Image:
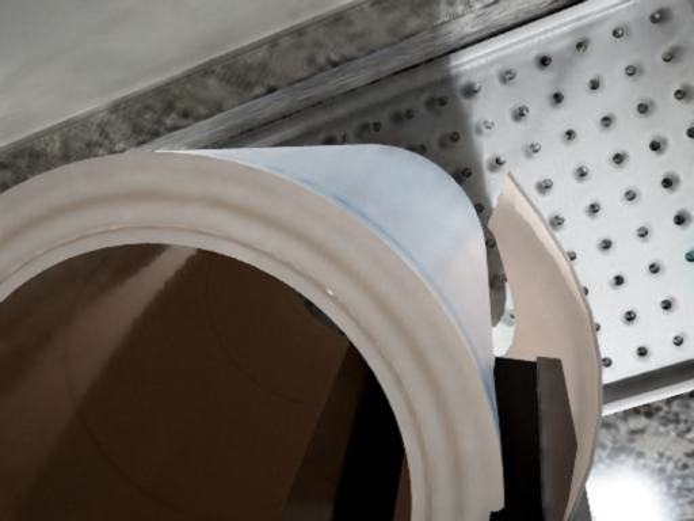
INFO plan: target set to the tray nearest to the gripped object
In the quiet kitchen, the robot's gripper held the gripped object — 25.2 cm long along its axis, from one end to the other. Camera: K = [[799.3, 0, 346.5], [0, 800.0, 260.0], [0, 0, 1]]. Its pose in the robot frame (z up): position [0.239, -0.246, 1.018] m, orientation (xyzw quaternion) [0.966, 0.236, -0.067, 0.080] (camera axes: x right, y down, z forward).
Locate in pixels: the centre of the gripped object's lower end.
(370, 262)
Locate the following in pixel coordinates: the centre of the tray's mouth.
(373, 289)
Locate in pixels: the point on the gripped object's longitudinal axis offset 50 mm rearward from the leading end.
(354, 279)
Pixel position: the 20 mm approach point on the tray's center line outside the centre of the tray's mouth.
(367, 296)
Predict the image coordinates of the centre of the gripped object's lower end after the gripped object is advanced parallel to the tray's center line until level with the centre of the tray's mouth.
(371, 261)
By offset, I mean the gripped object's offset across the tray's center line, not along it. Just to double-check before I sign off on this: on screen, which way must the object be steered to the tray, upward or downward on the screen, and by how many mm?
Downward, 12.9 mm
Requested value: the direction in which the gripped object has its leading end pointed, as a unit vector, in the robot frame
[-0.01, 0.01, -1.00]
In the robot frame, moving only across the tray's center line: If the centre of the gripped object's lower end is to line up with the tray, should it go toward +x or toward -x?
+x
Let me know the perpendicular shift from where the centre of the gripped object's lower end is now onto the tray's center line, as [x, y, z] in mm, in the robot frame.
[6.6, -11.1, 0.0]
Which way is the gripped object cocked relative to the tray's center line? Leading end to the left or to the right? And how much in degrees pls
0°
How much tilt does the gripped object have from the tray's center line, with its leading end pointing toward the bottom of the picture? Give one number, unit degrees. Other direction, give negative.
-1
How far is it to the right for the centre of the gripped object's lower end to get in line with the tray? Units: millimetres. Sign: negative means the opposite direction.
0.9
